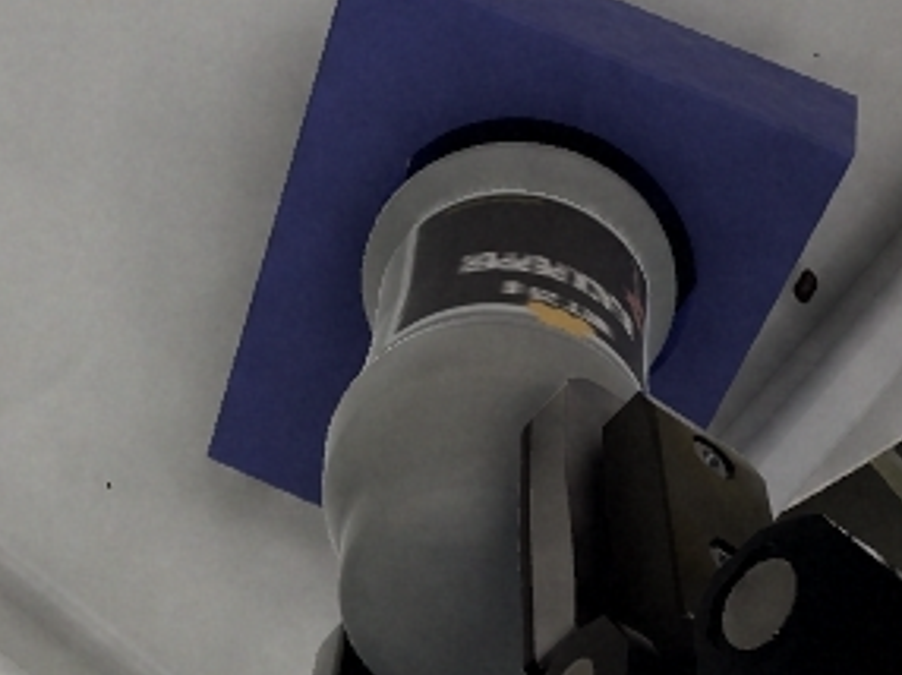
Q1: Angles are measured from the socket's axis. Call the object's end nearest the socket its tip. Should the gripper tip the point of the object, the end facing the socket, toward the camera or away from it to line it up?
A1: Toward the camera
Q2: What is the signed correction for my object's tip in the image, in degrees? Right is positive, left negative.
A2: 8°
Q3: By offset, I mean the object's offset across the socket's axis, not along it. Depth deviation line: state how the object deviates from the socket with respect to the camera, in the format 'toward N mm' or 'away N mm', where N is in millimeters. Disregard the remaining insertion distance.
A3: toward 3.3 mm
